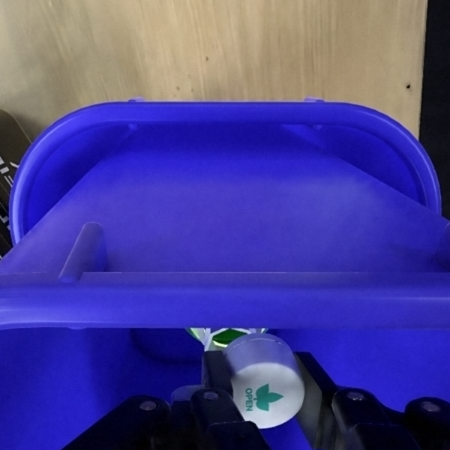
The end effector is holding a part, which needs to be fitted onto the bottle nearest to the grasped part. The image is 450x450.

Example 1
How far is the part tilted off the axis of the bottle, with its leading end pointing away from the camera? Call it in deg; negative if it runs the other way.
0
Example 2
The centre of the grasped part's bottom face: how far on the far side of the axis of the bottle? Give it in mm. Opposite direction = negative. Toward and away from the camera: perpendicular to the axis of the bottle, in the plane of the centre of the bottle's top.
-9.5
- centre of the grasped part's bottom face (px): [255, 365]
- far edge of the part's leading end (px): [258, 395]
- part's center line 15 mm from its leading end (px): [261, 388]
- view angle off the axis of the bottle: 33 degrees
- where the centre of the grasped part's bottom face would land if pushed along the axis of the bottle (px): [249, 328]
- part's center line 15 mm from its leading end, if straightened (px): [258, 389]
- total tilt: 3 degrees
